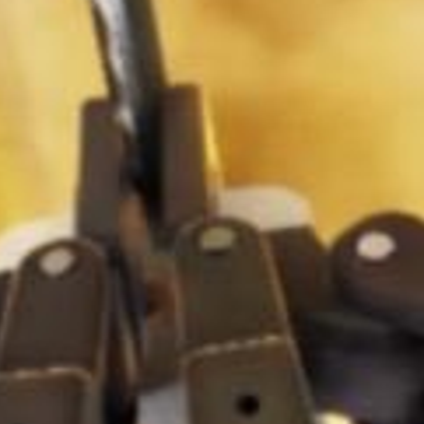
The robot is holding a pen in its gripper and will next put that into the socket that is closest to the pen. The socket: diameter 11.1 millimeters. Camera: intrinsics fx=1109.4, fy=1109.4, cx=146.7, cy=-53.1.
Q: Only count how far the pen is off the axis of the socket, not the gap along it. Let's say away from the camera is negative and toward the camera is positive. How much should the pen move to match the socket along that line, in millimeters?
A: -4.7 mm
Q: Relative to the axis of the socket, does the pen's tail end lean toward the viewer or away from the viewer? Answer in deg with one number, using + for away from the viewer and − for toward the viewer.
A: -4
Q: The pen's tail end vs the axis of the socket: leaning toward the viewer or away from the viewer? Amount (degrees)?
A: toward, 4 deg
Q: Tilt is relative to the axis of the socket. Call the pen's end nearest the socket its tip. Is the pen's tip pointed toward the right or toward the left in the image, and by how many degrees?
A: Toward the left, 8°
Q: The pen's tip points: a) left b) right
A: a
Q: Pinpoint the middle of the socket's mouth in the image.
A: (138, 301)
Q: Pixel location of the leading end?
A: (168, 241)
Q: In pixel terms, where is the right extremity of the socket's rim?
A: (168, 288)
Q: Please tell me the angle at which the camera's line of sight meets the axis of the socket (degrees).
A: 57 deg
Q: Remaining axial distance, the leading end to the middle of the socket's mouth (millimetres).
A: 11.3 mm
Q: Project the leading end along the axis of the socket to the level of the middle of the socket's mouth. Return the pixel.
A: (189, 297)
